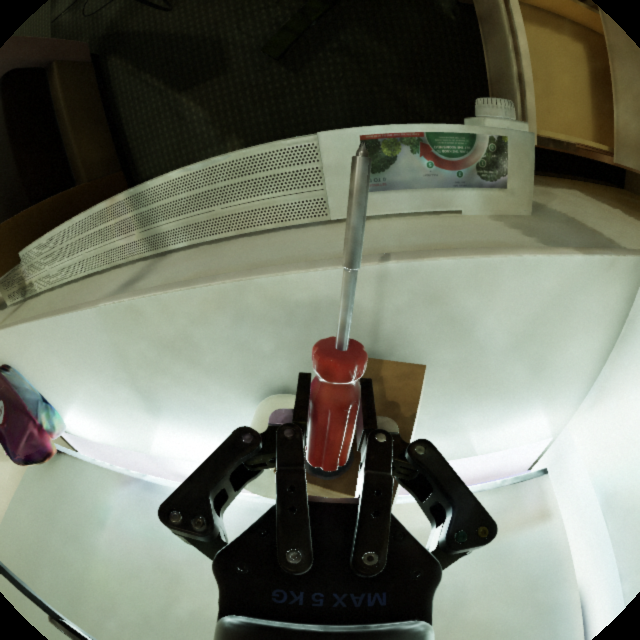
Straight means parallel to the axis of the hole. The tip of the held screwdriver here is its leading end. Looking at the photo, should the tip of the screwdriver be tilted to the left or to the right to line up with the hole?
To the right.

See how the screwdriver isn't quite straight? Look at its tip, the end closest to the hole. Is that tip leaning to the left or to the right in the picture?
Left

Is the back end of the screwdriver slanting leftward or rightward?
It slants rightward.

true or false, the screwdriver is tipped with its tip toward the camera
true

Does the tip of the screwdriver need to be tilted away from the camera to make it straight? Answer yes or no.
yes

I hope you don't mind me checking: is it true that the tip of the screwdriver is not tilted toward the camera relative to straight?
No

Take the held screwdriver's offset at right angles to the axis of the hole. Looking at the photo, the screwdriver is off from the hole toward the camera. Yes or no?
Yes

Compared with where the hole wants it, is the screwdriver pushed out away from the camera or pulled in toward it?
Pulled in

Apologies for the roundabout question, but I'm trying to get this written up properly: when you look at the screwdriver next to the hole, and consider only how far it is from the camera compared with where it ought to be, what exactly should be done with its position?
Move it farther from the camera
